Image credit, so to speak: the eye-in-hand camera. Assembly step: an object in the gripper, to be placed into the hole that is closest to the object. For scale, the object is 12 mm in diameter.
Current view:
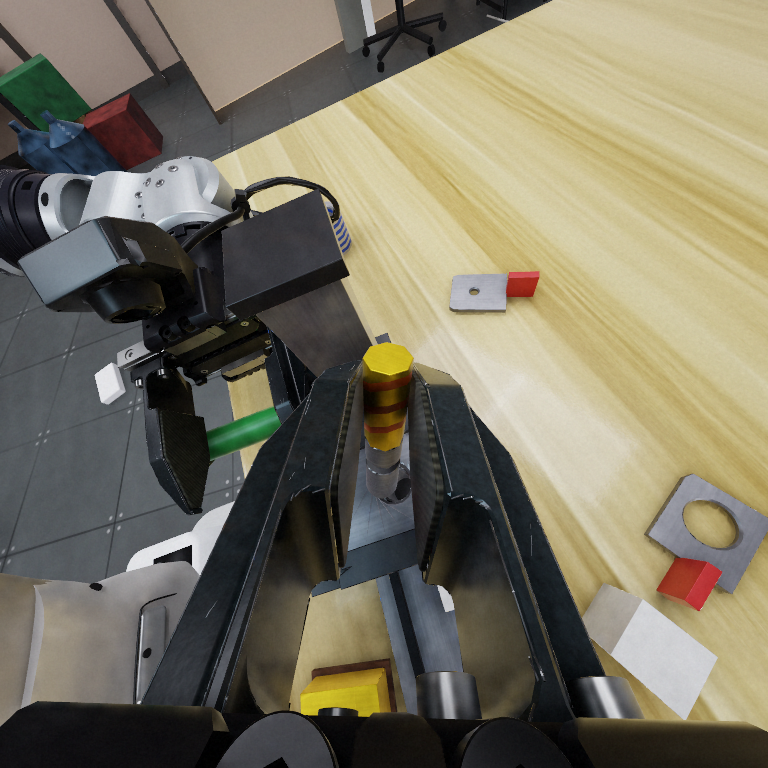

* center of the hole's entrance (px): (392, 482)
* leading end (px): (381, 486)
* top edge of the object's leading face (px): (381, 473)
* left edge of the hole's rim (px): (373, 483)
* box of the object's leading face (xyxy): [367, 473, 395, 499]
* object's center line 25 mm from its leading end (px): (383, 451)
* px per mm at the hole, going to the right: 2.3
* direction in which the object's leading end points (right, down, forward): [-0.03, 0.71, 0.71]

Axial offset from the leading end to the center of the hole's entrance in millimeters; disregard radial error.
Can't tell exactly when looking along the axis: probably 0 to 12 mm. A side view would help.
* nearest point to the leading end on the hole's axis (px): (388, 480)
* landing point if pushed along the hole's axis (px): (386, 488)

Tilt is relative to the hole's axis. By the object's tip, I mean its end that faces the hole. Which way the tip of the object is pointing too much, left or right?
It points too much to the left.

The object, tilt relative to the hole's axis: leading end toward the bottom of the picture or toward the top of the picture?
down

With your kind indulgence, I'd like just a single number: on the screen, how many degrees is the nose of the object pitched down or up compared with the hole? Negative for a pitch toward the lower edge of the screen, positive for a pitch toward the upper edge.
-20°

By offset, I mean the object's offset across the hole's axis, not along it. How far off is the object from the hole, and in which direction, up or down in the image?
2 mm down

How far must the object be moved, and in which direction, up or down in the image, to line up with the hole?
2 mm up
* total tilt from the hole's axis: 25°
